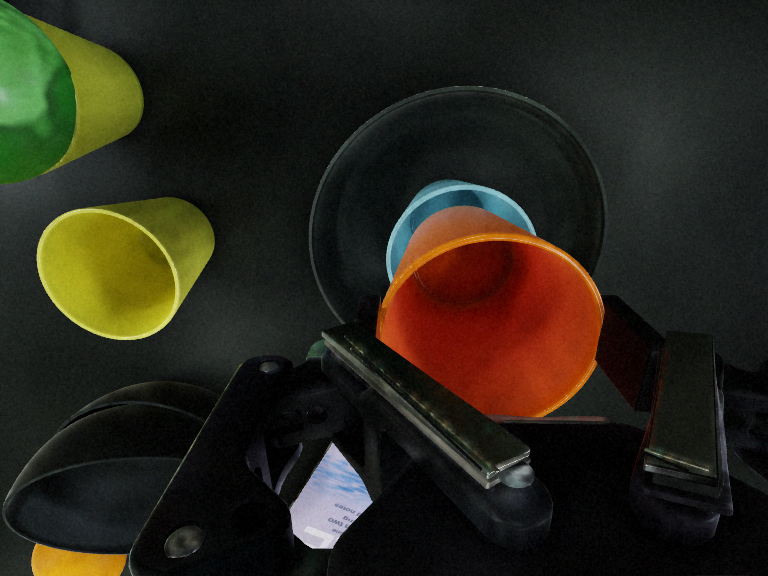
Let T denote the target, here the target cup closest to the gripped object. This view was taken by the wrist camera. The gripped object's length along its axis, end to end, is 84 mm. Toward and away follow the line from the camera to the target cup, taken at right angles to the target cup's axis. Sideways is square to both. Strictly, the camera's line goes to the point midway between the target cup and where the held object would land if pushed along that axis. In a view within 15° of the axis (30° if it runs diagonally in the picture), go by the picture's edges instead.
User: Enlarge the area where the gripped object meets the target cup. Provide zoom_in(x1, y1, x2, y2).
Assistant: zoom_in(320, 120, 590, 390)
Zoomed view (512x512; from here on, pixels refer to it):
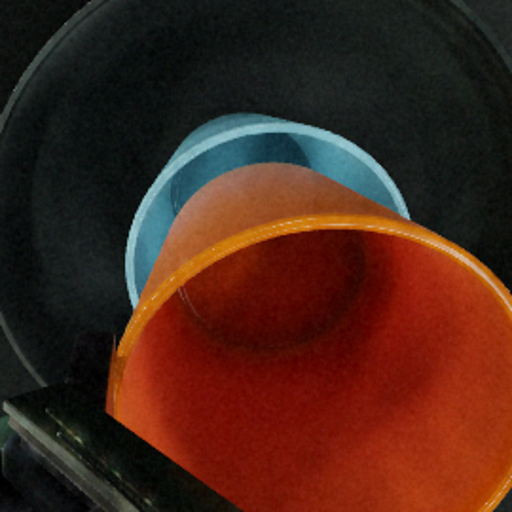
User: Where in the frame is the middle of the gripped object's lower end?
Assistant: (265,260)
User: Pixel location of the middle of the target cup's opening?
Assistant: (269,268)
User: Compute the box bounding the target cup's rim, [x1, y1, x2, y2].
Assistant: [134, 133, 406, 387]
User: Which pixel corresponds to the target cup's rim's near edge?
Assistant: (224,142)
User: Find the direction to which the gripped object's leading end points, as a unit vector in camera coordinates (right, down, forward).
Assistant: [0.04, -0.41, 0.91]
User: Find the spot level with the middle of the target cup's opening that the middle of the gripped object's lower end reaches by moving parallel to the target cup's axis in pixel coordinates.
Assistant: (265,259)
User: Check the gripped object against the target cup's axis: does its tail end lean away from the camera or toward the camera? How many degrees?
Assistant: Away, 1 degree
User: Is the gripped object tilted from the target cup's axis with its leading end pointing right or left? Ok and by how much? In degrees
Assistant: 0 degrees
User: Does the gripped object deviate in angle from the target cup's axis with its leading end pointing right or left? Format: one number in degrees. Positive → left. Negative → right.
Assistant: 0
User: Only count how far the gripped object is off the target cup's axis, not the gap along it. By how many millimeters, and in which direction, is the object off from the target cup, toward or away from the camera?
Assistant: 2.9 mm toward the camera
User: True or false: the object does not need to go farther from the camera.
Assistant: False
